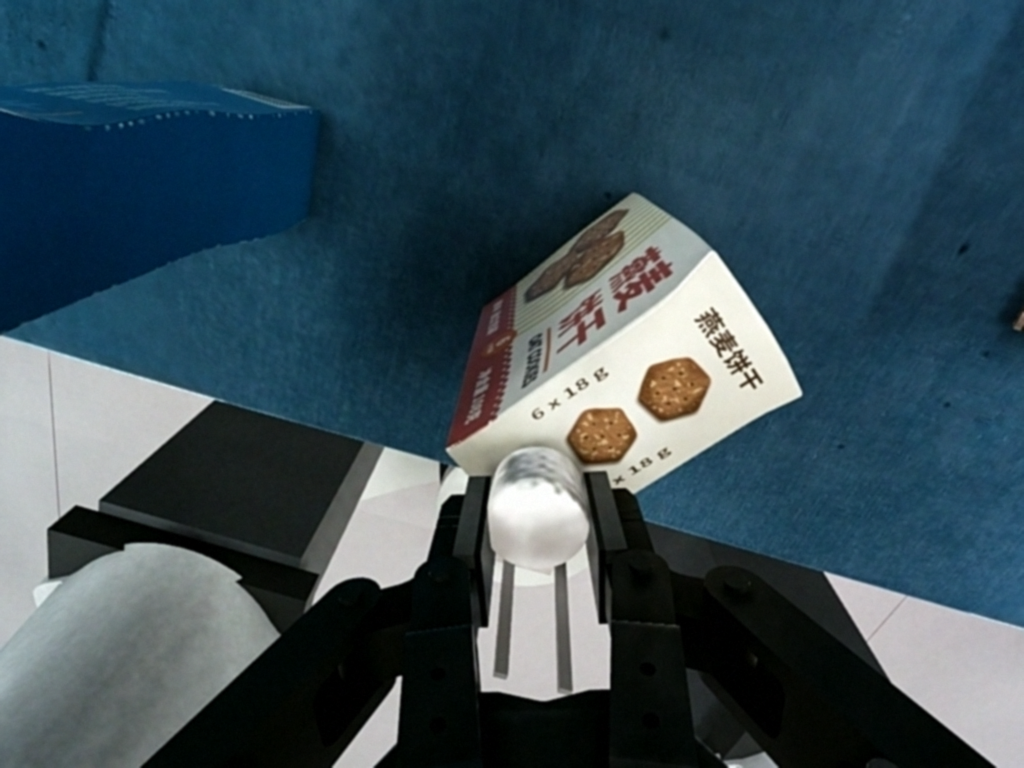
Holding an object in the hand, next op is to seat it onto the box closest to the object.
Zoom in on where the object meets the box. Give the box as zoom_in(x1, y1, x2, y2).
zoom_in(380, 260, 710, 590)
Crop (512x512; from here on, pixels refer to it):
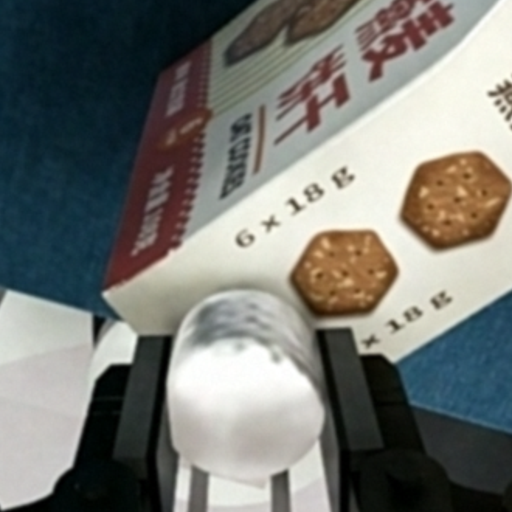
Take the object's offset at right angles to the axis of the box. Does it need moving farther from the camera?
No.
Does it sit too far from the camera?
Yes.
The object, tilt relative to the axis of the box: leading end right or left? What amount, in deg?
Right, 1°
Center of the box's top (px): (314, 295)
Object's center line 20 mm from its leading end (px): (241, 414)
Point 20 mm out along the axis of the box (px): (322, 357)
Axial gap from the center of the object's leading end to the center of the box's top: 0.0068 m
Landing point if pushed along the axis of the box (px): (244, 324)
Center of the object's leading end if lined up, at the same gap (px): (317, 314)
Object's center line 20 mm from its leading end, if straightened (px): (243, 413)
